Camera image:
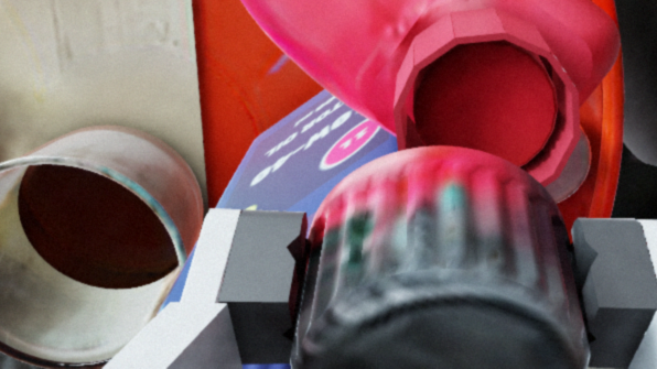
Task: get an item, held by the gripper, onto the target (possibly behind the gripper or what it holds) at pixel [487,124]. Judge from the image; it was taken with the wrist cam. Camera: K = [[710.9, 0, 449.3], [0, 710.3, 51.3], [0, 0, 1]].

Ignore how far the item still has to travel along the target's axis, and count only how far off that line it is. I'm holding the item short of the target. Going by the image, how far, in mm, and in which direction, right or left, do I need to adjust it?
12 mm, right

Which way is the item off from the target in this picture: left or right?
left

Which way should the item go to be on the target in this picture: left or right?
right

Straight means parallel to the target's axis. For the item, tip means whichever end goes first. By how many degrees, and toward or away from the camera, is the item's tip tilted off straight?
9.0 degrees, toward the camera.

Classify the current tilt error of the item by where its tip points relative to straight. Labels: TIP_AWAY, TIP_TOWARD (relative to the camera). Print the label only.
TIP_TOWARD

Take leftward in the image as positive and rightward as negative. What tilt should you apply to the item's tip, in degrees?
1.7°

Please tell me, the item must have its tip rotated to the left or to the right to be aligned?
To the left.

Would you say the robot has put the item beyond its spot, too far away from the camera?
Yes

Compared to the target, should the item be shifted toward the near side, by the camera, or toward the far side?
Toward the near side, 12 mm.
